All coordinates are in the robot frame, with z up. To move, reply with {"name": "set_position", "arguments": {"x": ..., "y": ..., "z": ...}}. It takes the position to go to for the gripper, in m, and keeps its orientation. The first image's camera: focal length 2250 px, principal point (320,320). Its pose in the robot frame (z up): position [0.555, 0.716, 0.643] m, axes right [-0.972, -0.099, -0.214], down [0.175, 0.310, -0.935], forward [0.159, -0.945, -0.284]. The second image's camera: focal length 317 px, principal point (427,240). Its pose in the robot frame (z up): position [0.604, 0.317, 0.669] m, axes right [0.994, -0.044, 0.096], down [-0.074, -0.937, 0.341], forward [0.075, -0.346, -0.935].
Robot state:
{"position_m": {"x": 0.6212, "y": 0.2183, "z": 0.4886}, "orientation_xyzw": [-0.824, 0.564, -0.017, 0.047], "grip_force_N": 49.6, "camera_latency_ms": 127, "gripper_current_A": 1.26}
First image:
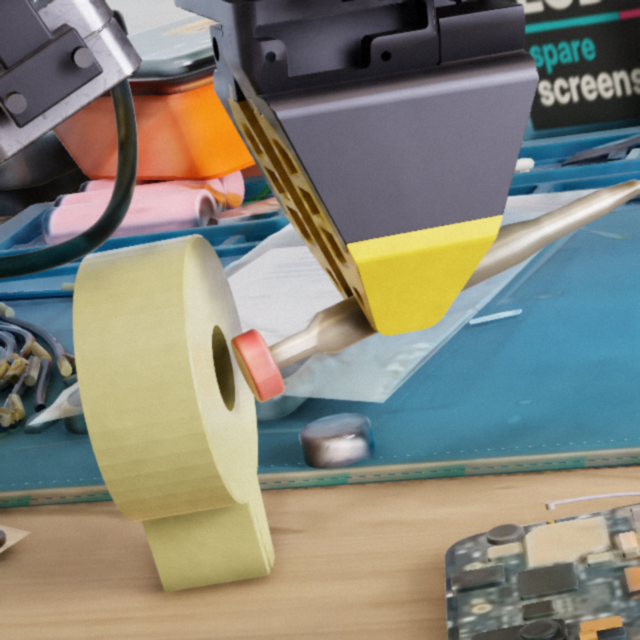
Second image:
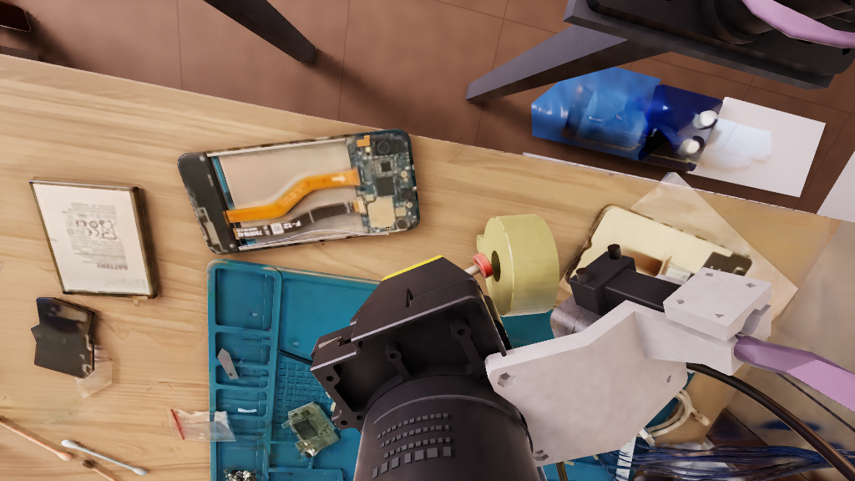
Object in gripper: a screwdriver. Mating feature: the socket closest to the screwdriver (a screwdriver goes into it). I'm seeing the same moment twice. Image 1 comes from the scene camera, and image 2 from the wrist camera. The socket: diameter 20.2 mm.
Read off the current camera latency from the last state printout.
127 ms
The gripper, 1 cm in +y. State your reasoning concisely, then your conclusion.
Now at {"x": 0.6212, "y": 0.2183, "z": 0.4886}
Move by {"x": 0.0000, "y": 0.0100, "z": 0.0000}
x: 0.6212 + 0.0000 = 0.6212
y: 0.2183 + 0.0100 = 0.2283
z: 0.4886 + 0.0000 = 0.4886
Answer: {"name": "set_position", "arguments": {"x": 0.6212, "y": 0.2283, "z": 0.4886}}
